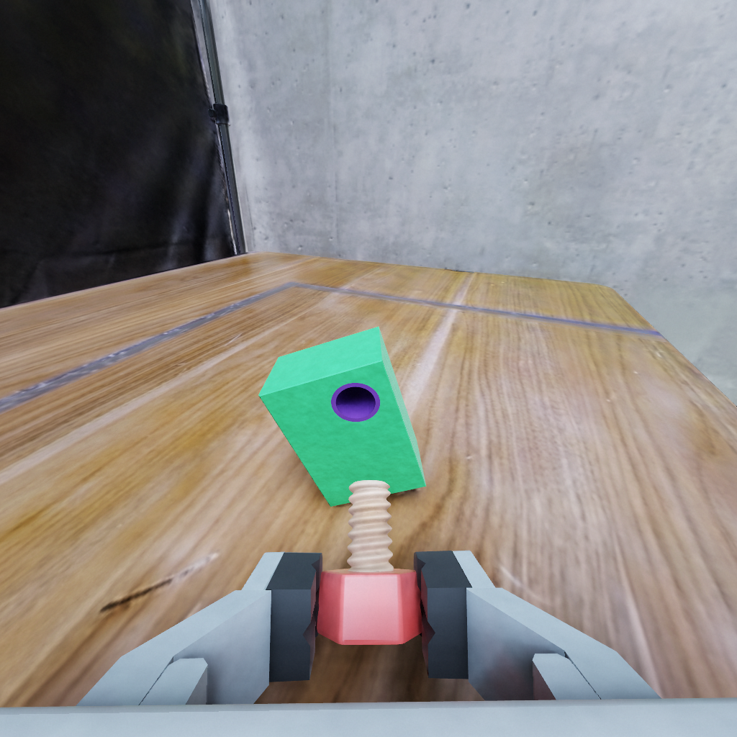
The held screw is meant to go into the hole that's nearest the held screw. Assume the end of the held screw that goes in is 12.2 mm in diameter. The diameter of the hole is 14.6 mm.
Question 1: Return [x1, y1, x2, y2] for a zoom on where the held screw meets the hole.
[150, 280, 570, 700]
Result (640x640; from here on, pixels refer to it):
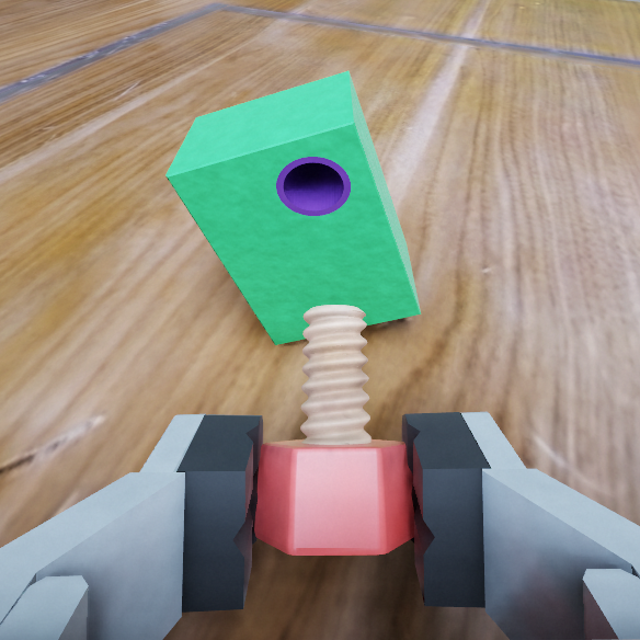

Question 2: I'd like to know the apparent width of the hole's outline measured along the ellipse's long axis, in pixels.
60

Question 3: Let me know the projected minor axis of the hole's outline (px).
48

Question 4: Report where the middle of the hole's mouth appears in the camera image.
x=313, y=187

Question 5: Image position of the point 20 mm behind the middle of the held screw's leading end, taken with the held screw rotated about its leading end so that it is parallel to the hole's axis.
x=336, y=418

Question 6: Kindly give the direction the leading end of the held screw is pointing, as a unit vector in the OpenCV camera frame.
[0.00, -0.85, 0.53]

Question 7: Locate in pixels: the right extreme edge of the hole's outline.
x=343, y=188

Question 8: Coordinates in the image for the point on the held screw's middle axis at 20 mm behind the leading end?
x=335, y=432

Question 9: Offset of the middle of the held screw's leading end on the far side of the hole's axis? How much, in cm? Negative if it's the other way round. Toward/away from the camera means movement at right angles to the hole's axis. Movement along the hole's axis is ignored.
+0.8

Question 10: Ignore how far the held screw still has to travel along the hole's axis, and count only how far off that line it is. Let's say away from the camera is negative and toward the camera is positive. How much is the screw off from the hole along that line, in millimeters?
-8 mm

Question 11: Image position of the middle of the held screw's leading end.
x=334, y=309

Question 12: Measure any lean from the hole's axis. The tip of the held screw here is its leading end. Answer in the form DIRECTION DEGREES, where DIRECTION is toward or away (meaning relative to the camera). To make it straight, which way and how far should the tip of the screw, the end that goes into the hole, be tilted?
away 27.2
